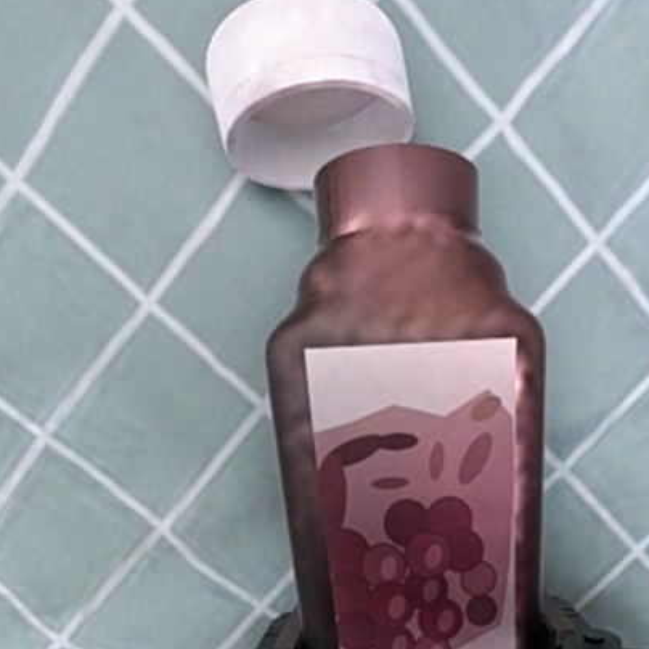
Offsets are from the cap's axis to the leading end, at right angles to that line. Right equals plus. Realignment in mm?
-14 mm
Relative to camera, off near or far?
Near
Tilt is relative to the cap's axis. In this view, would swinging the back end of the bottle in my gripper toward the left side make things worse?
Yes
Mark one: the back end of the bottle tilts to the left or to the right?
left
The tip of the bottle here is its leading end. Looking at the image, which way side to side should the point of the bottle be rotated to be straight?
Left
